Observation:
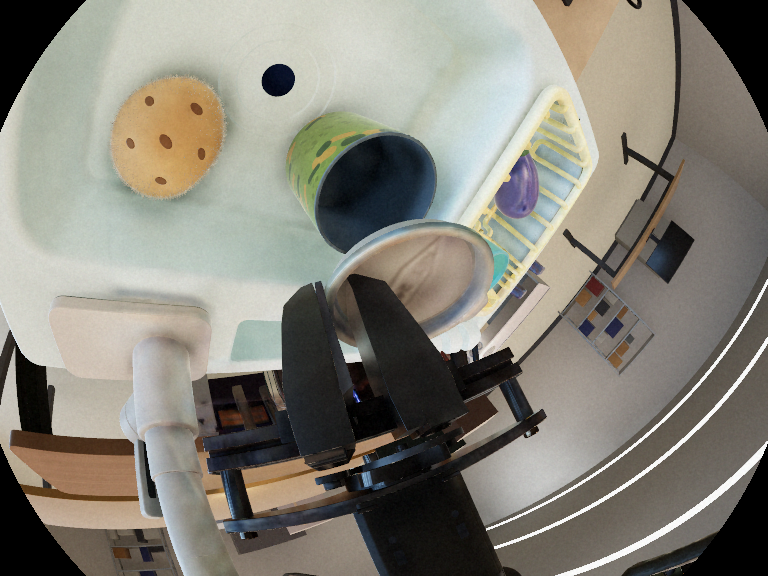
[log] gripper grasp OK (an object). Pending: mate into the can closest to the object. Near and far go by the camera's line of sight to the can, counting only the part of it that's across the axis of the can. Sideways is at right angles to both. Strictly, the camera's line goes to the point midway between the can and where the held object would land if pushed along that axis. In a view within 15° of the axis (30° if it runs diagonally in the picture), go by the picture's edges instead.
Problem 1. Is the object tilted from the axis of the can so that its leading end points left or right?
Right
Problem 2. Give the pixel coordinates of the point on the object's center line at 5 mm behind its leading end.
(411,293)
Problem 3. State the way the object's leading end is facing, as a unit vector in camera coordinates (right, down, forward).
[-0.27, -0.72, 0.63]
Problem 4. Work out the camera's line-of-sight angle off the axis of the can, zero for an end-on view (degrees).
40
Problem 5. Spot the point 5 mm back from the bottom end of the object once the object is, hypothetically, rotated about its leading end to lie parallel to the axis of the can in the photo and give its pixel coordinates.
(414,292)
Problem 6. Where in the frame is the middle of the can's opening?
(381,199)
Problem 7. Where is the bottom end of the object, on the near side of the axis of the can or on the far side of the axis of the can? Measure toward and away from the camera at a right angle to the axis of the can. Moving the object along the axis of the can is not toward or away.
Far side
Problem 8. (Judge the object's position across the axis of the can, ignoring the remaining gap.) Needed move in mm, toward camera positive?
4.4 mm
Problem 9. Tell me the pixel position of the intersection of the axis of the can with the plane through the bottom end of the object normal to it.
(435,247)
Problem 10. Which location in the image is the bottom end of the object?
(407,283)
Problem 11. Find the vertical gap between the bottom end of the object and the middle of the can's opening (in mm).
39.6
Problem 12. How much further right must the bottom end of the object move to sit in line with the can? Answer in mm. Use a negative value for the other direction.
16.6
